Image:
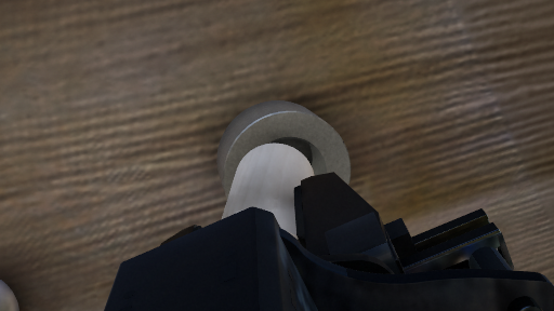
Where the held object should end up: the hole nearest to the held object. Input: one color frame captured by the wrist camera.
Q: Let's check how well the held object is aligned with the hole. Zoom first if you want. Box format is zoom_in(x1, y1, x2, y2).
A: zoom_in(150, 80, 380, 310)
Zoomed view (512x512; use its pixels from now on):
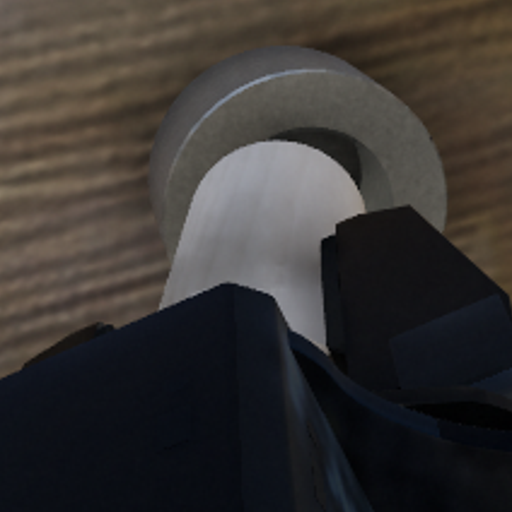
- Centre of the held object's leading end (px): (277, 227)
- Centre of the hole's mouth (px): (308, 213)
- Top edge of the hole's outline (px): (308, 126)
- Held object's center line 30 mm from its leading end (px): (274, 283)
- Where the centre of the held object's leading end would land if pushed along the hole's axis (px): (260, 202)
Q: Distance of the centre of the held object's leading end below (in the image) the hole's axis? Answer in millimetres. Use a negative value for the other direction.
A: -2.4
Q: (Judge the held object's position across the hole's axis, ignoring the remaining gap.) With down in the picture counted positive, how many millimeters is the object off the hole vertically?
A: -2.4 mm
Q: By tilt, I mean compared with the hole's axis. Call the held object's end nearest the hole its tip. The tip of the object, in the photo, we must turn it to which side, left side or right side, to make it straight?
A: left
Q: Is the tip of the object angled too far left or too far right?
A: Too far right
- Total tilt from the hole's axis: 11 deg
